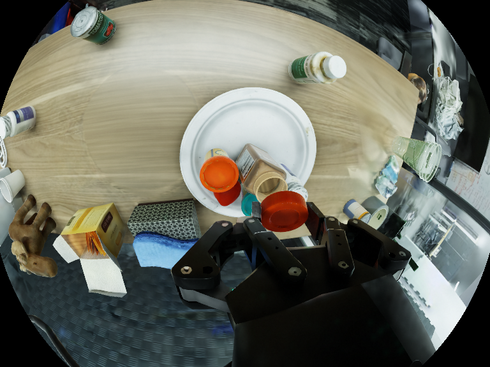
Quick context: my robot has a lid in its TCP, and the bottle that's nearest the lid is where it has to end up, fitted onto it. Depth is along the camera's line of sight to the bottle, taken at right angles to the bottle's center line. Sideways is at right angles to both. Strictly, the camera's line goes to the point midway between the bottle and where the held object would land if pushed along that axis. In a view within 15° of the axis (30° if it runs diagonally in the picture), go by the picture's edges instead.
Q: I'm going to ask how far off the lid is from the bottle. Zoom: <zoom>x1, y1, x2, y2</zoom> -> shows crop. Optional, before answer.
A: <zoom>240, 160, 340, 260</zoom>
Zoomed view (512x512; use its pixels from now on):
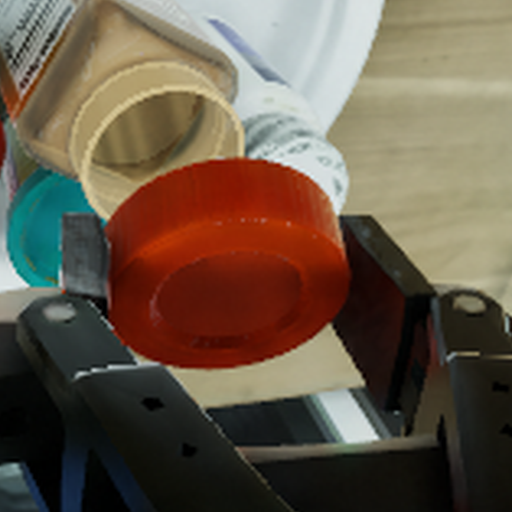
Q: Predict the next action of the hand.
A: Swing the lid's tail end 17° right and 4° toward the camera, pivoting on its leading end. Move the lid 2.2 mm away from the camera. Then push it straight on.
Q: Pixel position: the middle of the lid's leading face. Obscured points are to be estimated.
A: (219,243)
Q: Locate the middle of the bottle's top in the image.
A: (165,161)
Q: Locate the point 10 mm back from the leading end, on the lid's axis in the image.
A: (227,285)
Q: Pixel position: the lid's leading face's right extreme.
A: (332,200)
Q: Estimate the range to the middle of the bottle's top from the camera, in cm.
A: 19.2 cm
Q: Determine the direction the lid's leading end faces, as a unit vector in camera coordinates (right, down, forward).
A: [0.01, -0.65, 0.76]
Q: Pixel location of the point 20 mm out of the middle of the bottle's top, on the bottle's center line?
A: (198,213)
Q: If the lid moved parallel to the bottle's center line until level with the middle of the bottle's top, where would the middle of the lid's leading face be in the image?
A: (162,153)
